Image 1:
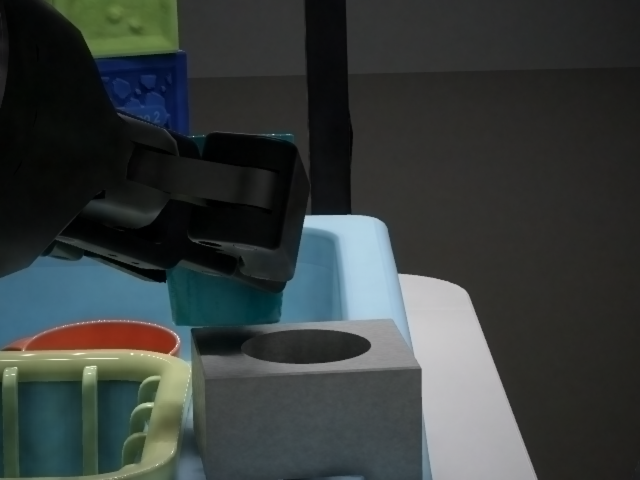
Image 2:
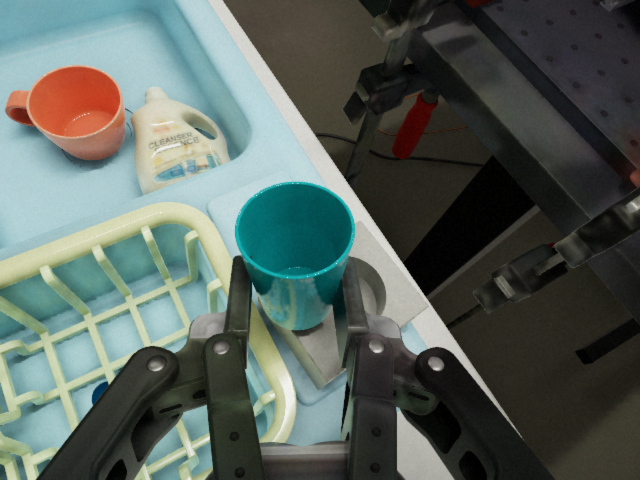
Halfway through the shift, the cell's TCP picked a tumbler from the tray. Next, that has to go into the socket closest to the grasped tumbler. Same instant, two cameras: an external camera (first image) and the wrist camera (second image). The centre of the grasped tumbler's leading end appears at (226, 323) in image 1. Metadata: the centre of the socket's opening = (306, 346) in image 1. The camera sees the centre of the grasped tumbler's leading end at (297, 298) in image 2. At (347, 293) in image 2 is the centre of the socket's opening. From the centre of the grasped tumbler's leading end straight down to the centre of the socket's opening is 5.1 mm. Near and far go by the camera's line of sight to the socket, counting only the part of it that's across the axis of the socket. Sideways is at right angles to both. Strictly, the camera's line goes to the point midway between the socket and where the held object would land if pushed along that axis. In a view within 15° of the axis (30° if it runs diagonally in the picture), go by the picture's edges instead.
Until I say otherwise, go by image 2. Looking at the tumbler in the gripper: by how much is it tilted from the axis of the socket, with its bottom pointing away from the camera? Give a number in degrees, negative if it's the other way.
-7
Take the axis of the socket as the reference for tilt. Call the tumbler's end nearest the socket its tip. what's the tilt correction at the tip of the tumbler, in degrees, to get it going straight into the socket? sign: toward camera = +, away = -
-7°
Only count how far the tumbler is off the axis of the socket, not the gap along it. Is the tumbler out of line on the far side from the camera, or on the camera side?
On the camera side, 14 mm.
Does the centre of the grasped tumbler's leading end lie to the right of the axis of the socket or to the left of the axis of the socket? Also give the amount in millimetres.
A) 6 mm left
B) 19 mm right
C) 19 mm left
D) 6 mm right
C
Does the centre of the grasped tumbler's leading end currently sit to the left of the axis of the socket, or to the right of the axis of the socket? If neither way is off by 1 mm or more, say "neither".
left
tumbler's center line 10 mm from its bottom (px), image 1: (225, 288)
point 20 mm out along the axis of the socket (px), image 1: (304, 277)
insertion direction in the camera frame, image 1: [0.02, 0.97, 0.23]
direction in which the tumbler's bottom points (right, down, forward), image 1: [0.03, 1.00, 0.02]
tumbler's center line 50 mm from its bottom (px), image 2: (295, 231)
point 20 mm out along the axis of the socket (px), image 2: (356, 278)
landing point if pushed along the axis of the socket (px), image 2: (296, 301)
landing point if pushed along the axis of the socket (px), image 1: (227, 341)
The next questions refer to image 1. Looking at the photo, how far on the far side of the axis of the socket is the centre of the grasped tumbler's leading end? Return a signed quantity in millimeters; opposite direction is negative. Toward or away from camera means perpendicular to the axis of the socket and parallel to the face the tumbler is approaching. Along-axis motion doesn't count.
7
